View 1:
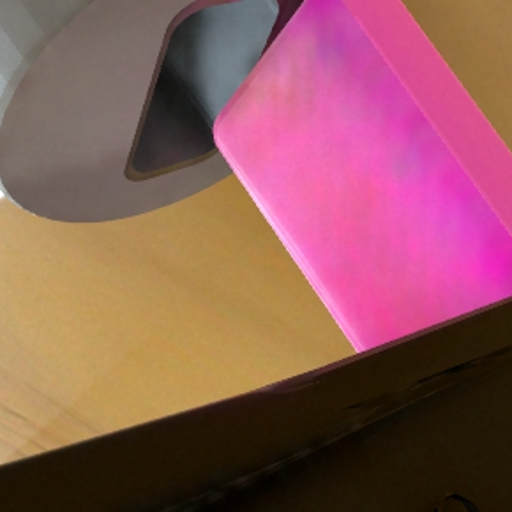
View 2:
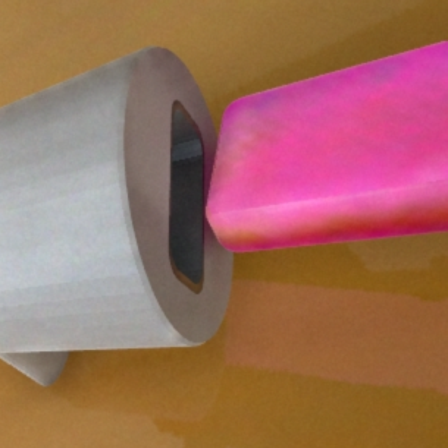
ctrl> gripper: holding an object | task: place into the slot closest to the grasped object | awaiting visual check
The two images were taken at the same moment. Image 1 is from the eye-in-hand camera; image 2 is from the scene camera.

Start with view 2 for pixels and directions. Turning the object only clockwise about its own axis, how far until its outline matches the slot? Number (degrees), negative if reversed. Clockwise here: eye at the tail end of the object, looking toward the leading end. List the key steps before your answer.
Across its leading end, its midline runs from [209, 238] to [229, 122]
Matched to the slot, that would run from [216, 248] to [223, 110]
So it's rolled about 15° clockwise
So: -15
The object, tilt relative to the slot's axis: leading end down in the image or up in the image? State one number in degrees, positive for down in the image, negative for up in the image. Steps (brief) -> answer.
Leading end at [220, 177]
20 mm back along its center line: [404, 142]
If it were straight, that would be at [404, 135]
The difference has a component of 7.0 px down in the image
At about 8.27 px/mm, that's 7.0 / 8.27 = 0.8 mm
Its tail end leans asin(0.8 / 20) = 2° that way, so its leading end points up in the image
So: -2
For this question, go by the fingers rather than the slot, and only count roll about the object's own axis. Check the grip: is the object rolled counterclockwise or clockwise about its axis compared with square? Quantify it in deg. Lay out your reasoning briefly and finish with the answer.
Across its leading end, its midline runs from [209, 238] to [229, 122]
Square in the fingers, that would run from [212, 243] to [226, 116]
So it's rolled about 7° clockwise
So: clockwise, 7°
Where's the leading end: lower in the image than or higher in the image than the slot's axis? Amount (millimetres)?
higher, 1.7 mm
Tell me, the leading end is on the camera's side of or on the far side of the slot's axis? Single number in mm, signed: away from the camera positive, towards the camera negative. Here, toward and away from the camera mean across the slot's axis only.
9.0
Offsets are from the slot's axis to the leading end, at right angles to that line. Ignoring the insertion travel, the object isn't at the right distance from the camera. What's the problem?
It's too far from the camera.
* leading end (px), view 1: [288, 51]
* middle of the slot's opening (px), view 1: [202, 91]
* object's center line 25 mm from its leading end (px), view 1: [432, 256]
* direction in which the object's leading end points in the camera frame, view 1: [-0.57, -0.81, 0.11]
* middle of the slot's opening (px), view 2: [187, 196]
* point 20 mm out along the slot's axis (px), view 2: [377, 156]
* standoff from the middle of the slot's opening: 1.9 mm
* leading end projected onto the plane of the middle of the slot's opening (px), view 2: [205, 180]
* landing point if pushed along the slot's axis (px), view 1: [277, 36]
